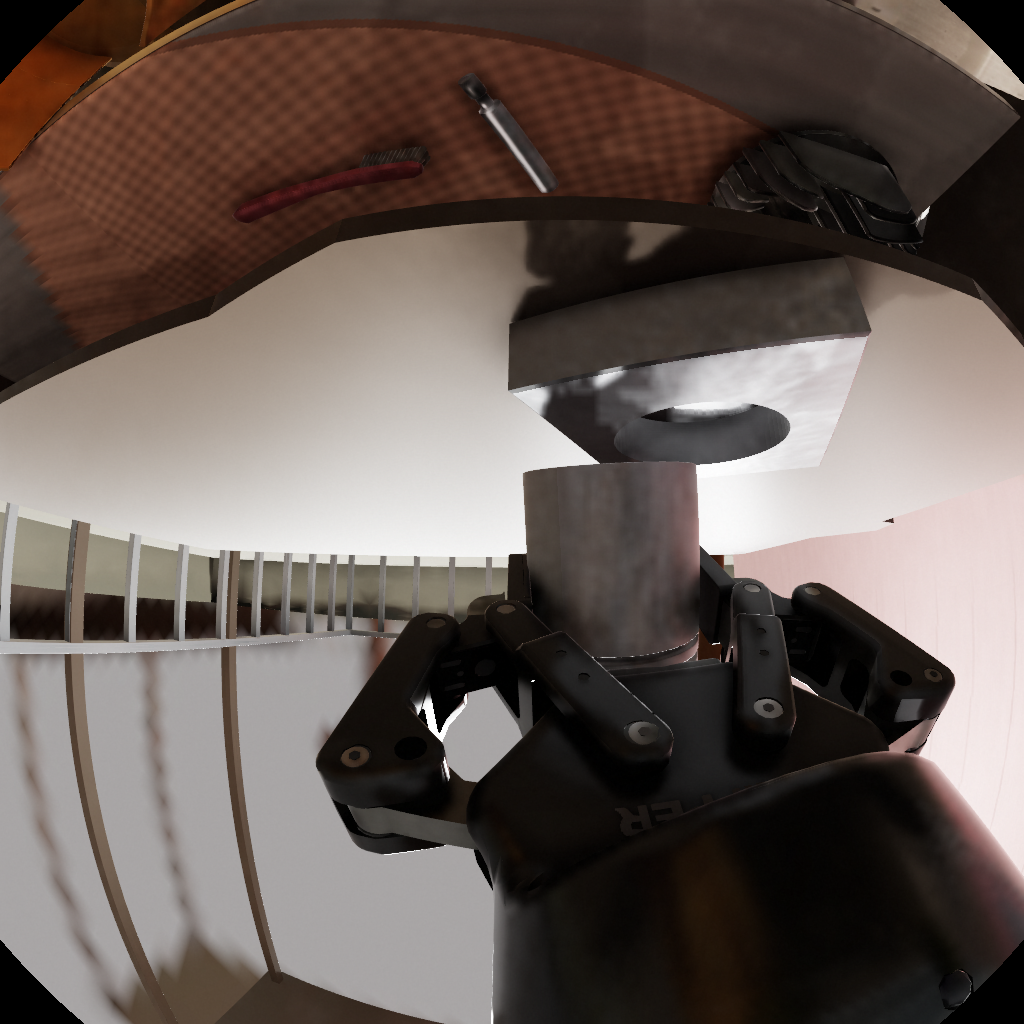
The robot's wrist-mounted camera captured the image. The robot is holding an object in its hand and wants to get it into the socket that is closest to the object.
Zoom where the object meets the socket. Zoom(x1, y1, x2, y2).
zoom(320, 220, 910, 810)
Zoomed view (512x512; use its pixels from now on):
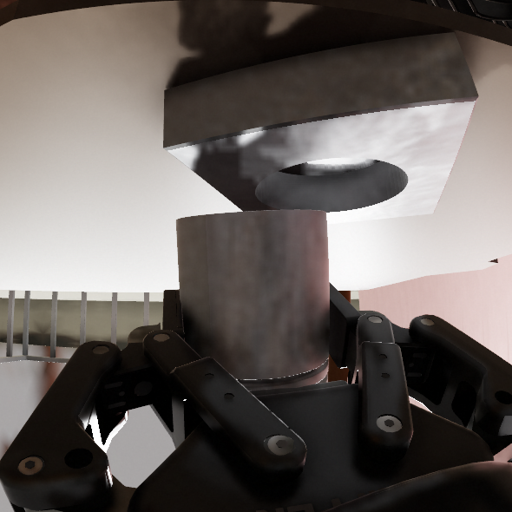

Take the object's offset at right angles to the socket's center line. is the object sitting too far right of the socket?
no

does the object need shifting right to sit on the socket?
yes

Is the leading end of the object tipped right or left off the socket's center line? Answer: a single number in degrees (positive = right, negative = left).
0.4

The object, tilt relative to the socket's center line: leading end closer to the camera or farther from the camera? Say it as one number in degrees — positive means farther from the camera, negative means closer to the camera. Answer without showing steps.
-13.3

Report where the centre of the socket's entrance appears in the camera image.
(332, 190)

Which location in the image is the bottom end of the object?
(251, 216)

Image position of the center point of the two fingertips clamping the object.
(246, 302)

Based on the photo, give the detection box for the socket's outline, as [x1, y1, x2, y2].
[255, 157, 408, 212]

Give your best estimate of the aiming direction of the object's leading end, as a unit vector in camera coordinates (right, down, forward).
[-0.05, -1.00, -0.03]

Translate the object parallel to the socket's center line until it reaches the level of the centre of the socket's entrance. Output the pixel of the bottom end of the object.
(250, 197)

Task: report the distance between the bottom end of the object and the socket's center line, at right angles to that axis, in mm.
32.3 mm
